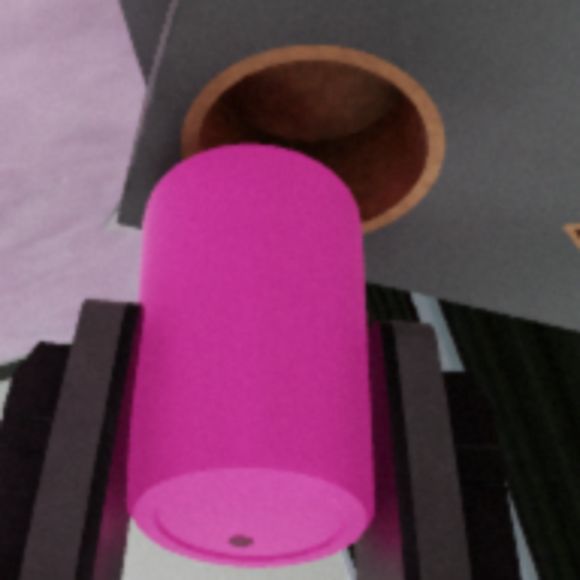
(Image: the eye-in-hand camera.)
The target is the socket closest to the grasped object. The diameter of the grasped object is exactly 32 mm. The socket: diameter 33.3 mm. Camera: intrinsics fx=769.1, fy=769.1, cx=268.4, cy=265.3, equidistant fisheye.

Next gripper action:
Tilt the grasped object's back end 5° away from the viewer, pivoting on its leading end. Move the grasped object 9 mm to the right and 10 mm toward the viewer. Then push it straight in.
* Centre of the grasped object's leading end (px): [252, 229]
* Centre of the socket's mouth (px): [313, 153]
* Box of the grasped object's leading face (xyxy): [144, 144, 360, 301]
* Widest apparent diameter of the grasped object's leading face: 216 px
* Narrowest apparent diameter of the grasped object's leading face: 157 px
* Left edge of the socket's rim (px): [197, 152]
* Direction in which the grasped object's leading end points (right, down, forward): [0.01, -0.71, 0.70]
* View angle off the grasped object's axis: 43°
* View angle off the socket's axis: 42°
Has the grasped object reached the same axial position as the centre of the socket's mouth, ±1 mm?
No
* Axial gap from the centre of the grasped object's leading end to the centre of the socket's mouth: 6 mm
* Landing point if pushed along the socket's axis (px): [254, 201]
